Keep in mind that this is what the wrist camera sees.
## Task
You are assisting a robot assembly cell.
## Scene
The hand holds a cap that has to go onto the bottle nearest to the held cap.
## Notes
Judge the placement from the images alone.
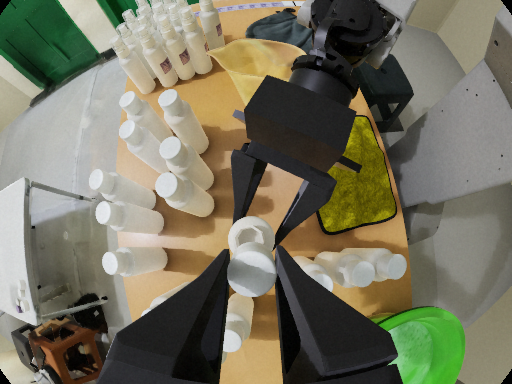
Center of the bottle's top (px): (248, 240)
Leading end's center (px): (252, 262)
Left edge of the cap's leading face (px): (231, 262)
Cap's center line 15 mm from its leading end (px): (252, 270)
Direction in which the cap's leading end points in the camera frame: [0.00, 0.03, 1.00]
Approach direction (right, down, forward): [0.04, 0.21, 0.98]
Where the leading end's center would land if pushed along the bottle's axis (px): (253, 260)

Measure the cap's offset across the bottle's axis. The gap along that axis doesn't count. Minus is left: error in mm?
3 mm

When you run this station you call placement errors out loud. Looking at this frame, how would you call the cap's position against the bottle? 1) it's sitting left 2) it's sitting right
2

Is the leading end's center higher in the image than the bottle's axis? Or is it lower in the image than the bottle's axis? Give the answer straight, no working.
Lower

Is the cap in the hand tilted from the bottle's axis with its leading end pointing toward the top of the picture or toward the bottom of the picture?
Up

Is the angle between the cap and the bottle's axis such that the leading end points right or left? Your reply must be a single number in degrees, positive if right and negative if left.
-2
